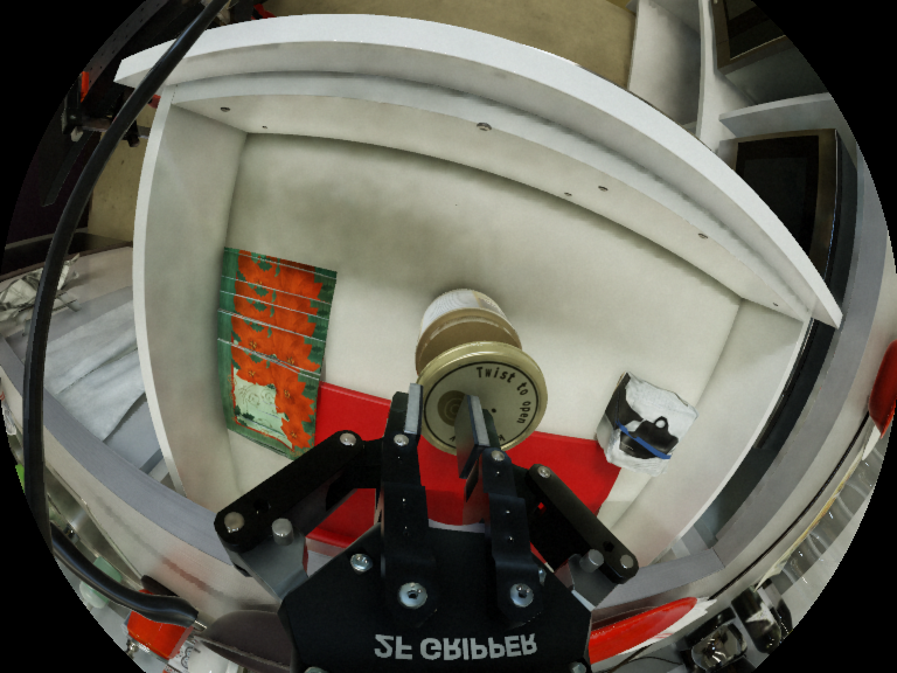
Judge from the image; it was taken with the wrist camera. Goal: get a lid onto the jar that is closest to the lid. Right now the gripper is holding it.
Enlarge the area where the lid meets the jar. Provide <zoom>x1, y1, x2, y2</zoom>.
<zoom>390, 270, 610, 490</zoom>
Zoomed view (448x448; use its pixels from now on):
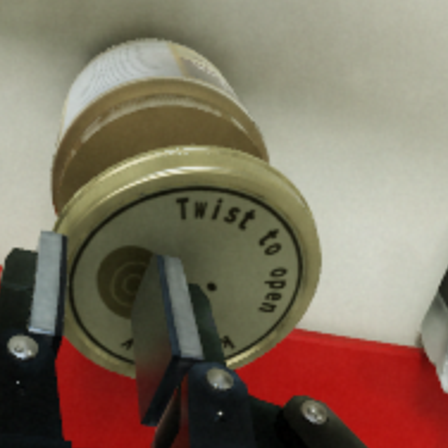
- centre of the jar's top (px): [167, 209]
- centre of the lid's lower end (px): [183, 268]
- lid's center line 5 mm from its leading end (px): [186, 280]
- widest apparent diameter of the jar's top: 216 px
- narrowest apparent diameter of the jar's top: 192 px
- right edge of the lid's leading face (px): [316, 237]
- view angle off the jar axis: 27°
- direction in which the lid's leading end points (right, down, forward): [-0.05, -0.43, 0.90]
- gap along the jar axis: 30.1 mm
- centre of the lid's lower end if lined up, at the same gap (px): [177, 260]
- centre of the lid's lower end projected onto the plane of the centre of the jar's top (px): [172, 217]

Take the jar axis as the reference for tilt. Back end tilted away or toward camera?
away

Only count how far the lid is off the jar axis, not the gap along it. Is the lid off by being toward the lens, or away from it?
Away from the lens, 2.8 mm.

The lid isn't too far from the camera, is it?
Yes, it is.
